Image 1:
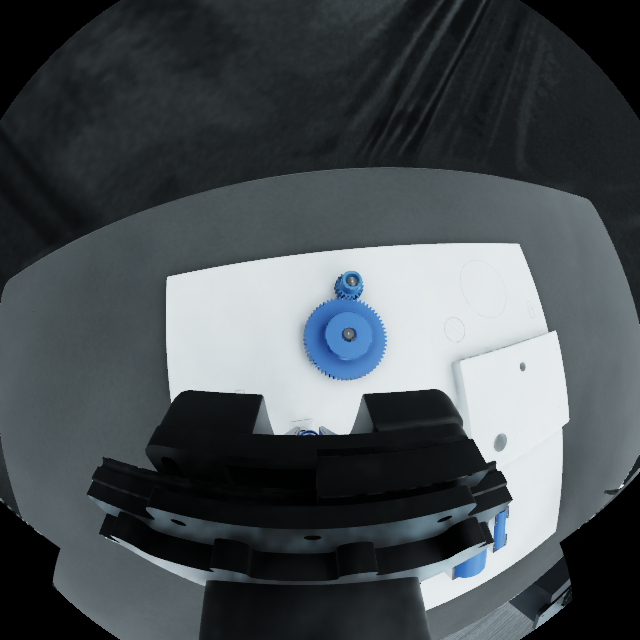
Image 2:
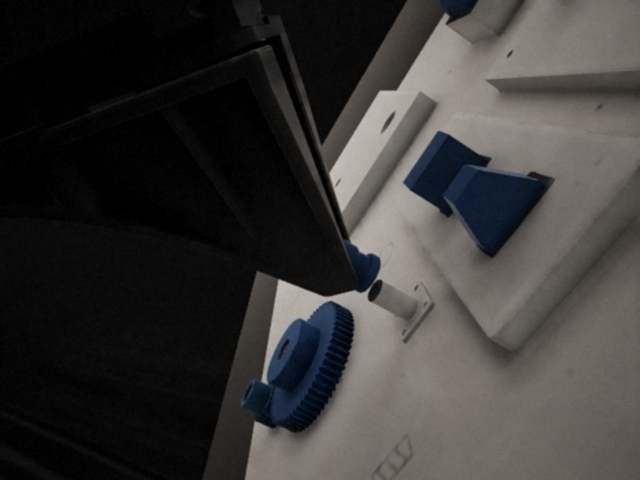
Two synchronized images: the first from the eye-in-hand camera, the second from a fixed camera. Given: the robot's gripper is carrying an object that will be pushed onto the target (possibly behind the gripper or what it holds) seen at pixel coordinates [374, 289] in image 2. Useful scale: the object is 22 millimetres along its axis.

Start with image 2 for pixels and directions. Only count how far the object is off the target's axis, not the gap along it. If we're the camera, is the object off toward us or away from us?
away from us
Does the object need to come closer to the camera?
Yes.
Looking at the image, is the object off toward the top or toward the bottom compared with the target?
It's off toward the top of the image.
